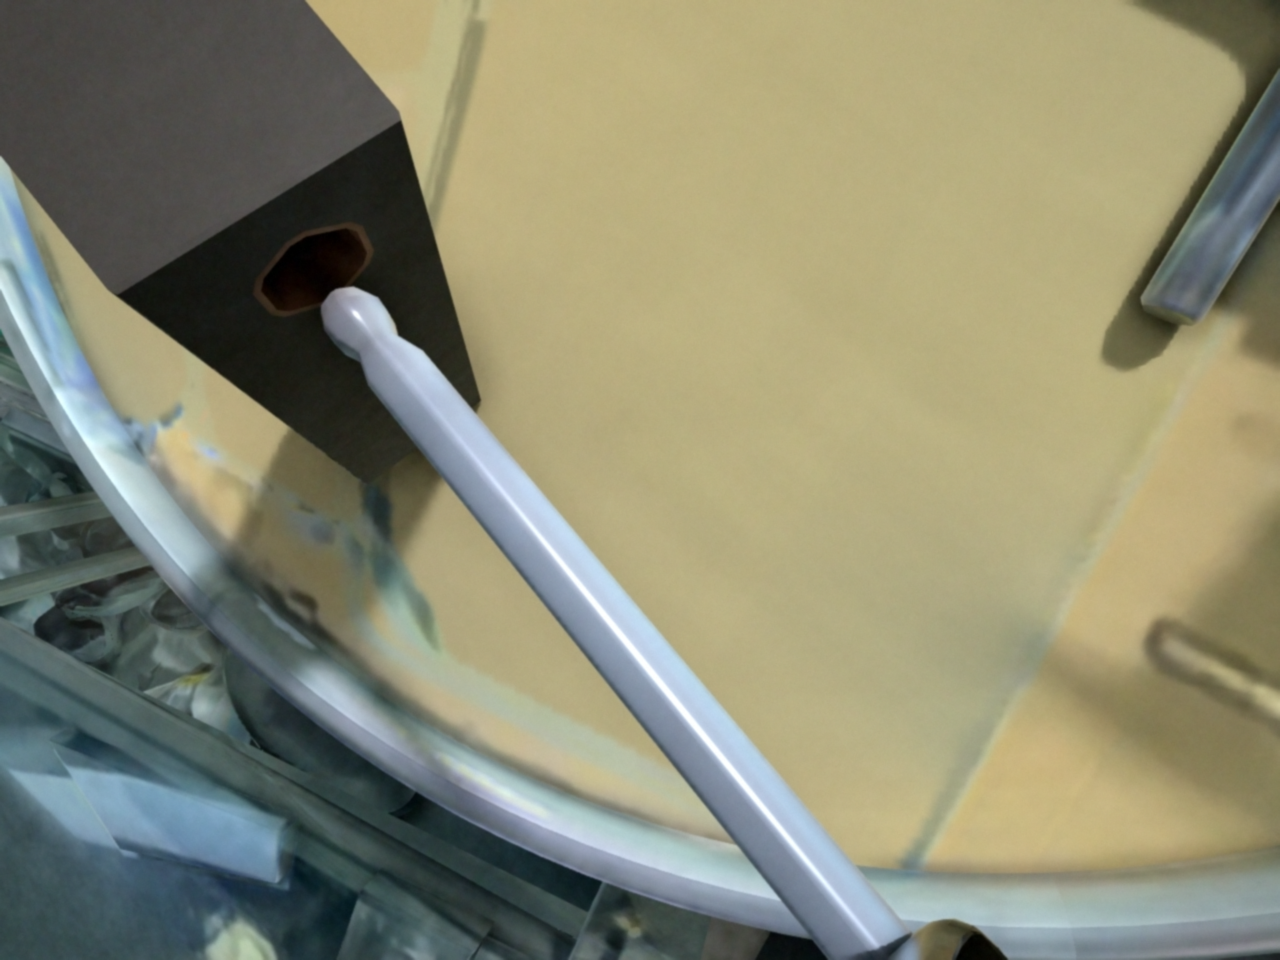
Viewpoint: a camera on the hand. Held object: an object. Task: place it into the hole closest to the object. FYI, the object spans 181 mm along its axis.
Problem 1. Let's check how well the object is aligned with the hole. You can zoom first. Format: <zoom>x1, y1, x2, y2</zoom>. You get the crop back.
<zoom>210, 140, 610, 540</zoom>
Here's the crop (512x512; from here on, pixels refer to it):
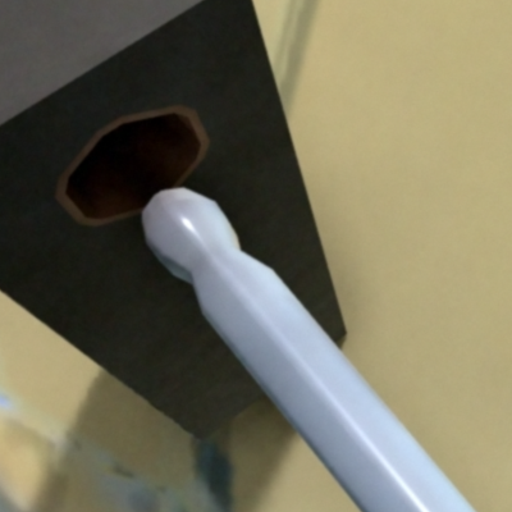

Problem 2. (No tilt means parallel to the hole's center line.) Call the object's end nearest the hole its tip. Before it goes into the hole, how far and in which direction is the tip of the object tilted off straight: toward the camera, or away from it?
11° away from the camera

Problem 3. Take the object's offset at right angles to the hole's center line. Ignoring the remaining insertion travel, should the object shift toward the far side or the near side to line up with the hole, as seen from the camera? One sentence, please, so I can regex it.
It should shift toward the near side.

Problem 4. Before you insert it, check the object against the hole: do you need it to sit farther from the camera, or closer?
Closer
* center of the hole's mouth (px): (136, 167)
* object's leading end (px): (169, 210)
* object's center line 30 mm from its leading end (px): (388, 475)
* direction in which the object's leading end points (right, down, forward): [-0.65, -0.72, 0.24]
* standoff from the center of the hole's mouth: 2.5 mm
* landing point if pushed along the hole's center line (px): (151, 187)
